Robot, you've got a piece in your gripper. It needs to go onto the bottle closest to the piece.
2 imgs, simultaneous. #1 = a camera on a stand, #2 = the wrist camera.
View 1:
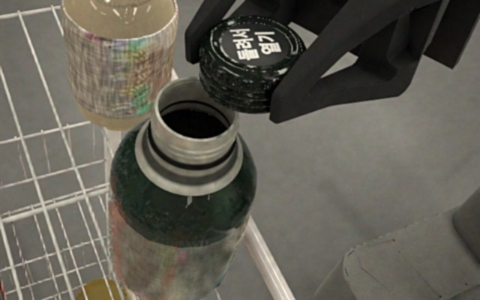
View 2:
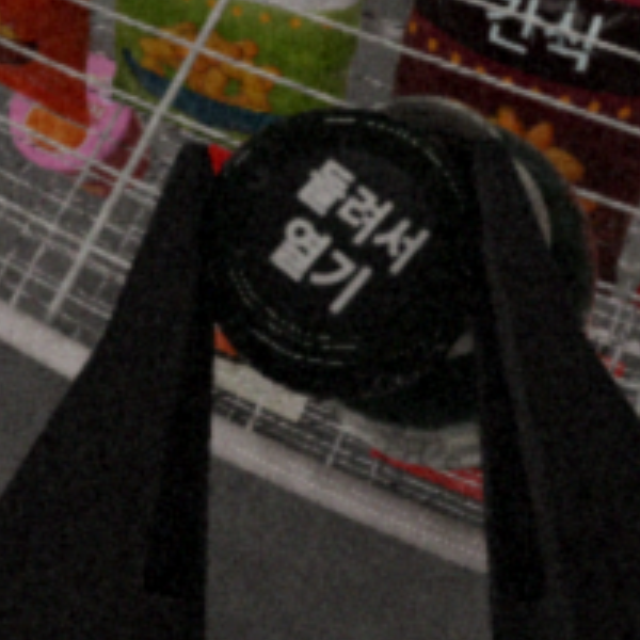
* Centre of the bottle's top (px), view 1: (197, 107)
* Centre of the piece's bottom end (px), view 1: (250, 78)
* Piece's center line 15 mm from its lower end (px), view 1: (254, 46)
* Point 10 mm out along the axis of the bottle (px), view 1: (200, 89)
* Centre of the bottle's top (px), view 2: (414, 186)
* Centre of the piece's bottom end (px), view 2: (342, 268)
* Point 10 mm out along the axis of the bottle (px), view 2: (410, 163)
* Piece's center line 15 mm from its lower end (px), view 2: (341, 238)
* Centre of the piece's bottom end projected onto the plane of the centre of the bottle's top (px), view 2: (353, 289)
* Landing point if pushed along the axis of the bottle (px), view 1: (243, 100)
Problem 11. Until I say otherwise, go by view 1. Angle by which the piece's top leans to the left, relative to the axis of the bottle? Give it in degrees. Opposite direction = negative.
+6
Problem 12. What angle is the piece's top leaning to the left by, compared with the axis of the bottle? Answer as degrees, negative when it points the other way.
+6
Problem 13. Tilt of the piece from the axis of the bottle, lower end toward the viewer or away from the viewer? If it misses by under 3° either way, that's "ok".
Toward
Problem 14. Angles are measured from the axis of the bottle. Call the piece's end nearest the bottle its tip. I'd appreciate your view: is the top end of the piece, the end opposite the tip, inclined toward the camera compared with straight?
No
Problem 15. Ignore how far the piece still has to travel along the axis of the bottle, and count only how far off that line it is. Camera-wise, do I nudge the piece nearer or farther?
nearer
